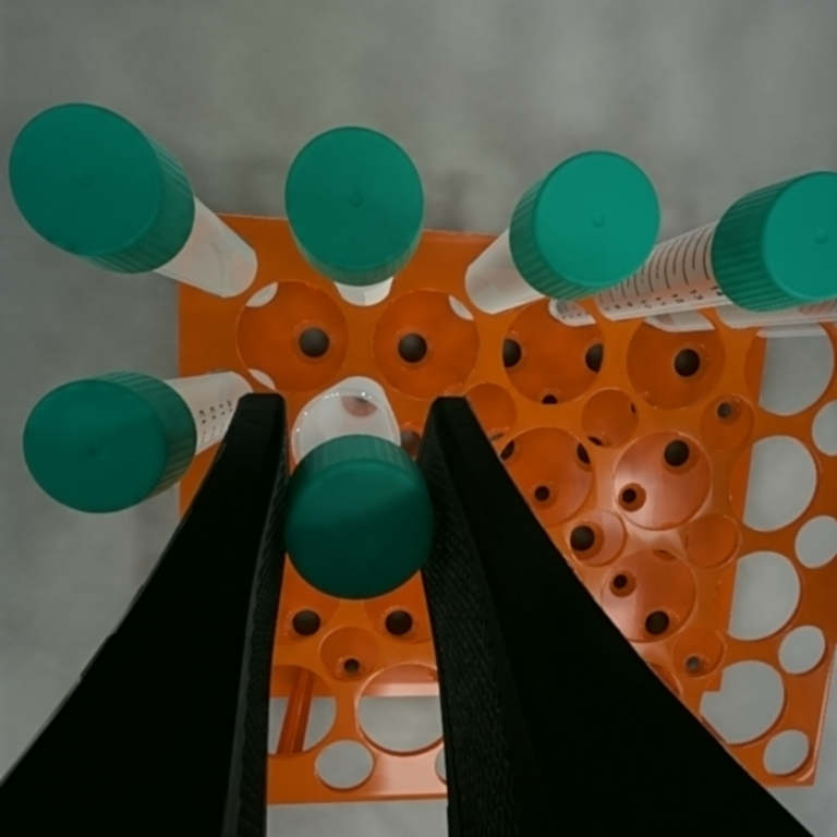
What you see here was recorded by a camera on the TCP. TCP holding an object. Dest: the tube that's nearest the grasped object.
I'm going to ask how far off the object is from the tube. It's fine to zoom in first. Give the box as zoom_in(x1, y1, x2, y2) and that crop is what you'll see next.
zoom_in(190, 340, 530, 680)
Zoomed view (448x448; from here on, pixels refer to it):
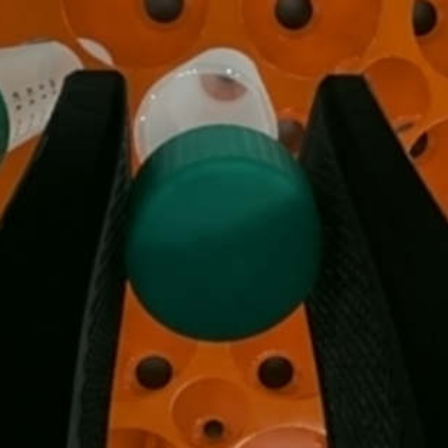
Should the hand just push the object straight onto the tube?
No. Swing the object's tail end 5.0° to the left and 4.7° toward the top of the picture, pivoting on its leading end. Move the object 1.5 mm to the left and 8.9 mm toward the top of the picture. Then guide it straight on.
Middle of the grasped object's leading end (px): [220, 213]
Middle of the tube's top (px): [206, 134]
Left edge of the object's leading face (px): [124, 218]
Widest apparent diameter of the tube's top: 144 px
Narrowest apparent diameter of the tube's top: 139 px
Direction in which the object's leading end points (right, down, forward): [-0.18, -0.20, 0.96]
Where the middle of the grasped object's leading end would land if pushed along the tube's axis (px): [221, 209]
